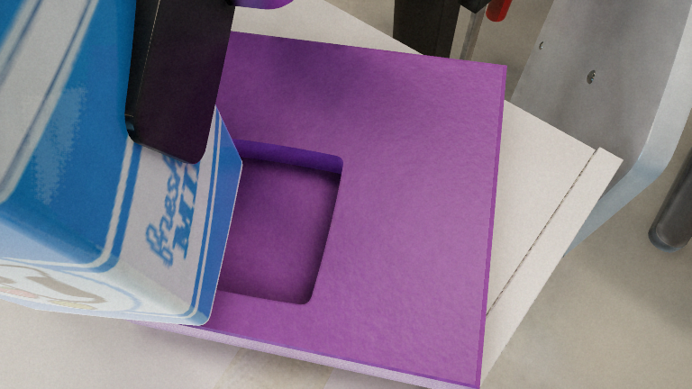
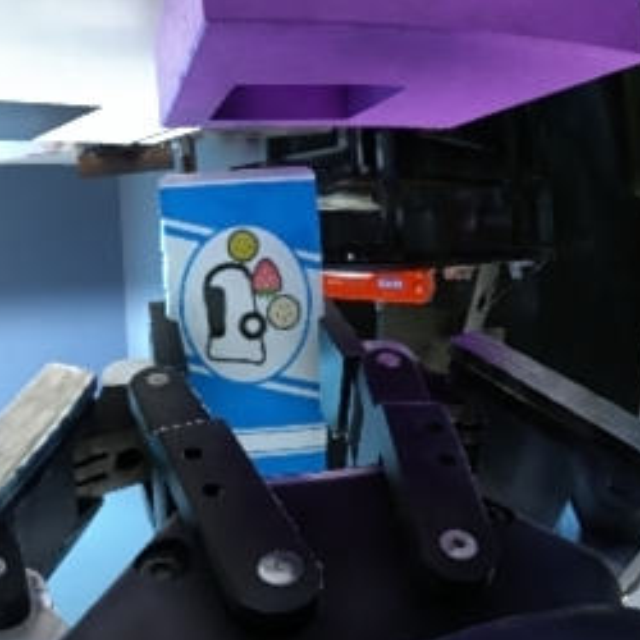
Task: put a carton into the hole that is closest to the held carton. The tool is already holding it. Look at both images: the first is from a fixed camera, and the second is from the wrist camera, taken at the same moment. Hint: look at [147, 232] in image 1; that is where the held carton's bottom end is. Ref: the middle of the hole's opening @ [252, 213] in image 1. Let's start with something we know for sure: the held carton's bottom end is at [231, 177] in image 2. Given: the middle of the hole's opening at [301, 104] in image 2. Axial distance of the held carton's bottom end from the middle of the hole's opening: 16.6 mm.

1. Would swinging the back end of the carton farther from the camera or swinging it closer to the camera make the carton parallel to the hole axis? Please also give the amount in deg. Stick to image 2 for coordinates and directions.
Closer, 1°

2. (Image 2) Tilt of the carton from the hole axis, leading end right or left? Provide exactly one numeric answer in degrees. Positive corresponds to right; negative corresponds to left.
-1

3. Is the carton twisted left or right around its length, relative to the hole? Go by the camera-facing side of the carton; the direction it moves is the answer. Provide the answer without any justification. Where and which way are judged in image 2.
Left

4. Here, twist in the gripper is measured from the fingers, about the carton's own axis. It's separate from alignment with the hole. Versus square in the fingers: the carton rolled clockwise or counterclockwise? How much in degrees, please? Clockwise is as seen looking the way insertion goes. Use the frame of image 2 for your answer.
Counterclockwise, 5°

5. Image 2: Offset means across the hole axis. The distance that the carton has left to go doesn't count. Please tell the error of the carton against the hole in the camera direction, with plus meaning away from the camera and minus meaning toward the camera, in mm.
+10.5 mm
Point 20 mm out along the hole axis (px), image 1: [232, 178]
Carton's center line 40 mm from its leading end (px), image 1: [36, 138]
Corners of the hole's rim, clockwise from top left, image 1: [205, 133], [347, 155], [310, 308], [149, 276]
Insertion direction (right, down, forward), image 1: [0.05, 0.43, 0.90]
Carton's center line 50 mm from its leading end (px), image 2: [242, 362]
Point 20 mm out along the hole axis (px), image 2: [307, 182]
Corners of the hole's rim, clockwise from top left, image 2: [236, 83], [412, 86], [348, 120], [206, 121]
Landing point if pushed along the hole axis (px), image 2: [226, 116]
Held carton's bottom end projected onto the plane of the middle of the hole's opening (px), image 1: [174, 255]

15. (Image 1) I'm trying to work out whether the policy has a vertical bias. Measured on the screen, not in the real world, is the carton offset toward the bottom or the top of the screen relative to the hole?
Bottom

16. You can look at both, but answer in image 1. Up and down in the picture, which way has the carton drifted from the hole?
Down
